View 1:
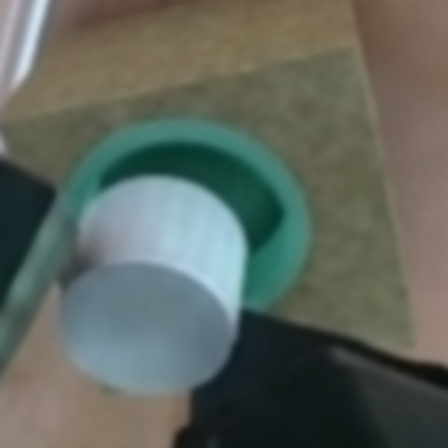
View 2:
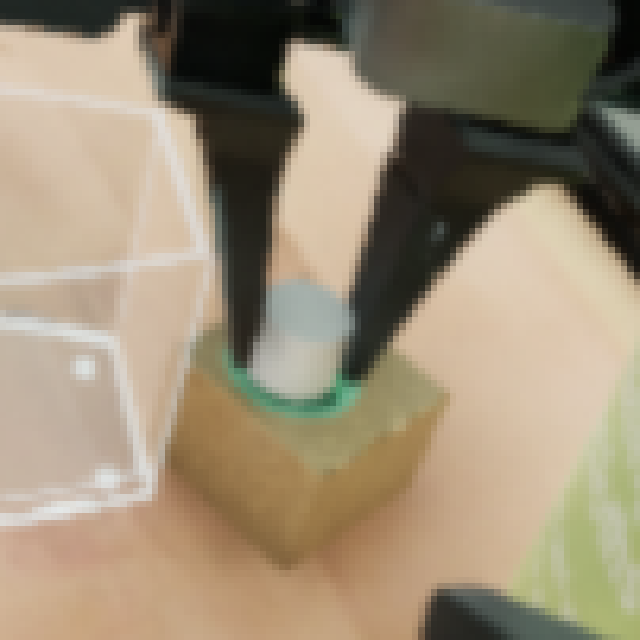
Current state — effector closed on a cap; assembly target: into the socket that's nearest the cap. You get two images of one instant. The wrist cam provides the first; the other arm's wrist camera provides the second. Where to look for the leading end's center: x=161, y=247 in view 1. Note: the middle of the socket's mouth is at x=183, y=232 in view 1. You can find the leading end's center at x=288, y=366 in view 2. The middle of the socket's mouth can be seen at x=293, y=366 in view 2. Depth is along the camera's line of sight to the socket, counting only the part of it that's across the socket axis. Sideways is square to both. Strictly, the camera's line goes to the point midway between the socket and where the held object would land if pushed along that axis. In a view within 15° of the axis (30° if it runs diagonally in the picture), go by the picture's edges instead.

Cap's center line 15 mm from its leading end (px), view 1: x=146, y=316
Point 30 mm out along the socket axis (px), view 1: x=152, y=376
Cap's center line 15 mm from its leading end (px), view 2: x=305, y=320
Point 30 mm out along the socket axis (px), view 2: x=323, y=272
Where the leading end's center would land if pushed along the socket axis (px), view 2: x=286, y=372
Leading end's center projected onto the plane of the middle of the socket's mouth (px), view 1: x=163, y=238

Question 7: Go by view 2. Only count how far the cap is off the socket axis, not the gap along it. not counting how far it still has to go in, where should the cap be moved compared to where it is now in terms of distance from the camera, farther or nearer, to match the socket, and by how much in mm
farther, 2.9 mm

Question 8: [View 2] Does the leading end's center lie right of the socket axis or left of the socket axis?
Left

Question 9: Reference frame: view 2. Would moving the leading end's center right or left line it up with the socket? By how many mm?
Right, 1.2 mm
